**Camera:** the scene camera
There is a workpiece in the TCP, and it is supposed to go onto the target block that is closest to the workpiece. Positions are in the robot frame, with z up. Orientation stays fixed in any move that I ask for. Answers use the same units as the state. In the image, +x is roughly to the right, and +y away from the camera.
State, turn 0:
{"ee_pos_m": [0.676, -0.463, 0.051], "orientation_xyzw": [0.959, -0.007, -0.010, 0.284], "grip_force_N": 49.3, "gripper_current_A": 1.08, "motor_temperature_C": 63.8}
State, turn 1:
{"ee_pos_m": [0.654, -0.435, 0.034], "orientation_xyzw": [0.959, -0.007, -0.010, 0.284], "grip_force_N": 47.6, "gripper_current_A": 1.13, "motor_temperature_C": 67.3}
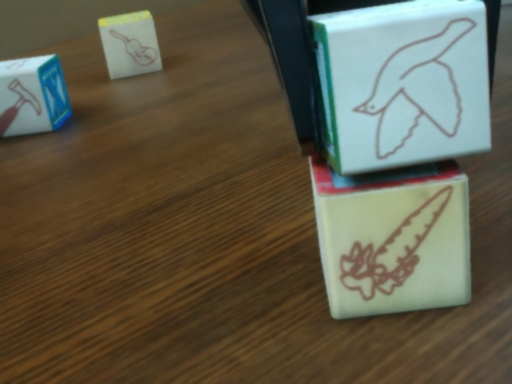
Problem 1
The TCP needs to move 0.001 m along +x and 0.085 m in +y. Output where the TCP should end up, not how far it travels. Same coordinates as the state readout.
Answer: [0.655, -0.350, 0.034]
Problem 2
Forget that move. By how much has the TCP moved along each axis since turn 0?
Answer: [-0.022, 0.028, -0.017]
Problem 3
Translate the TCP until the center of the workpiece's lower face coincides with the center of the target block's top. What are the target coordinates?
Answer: [0.651, -0.435, 0.032]
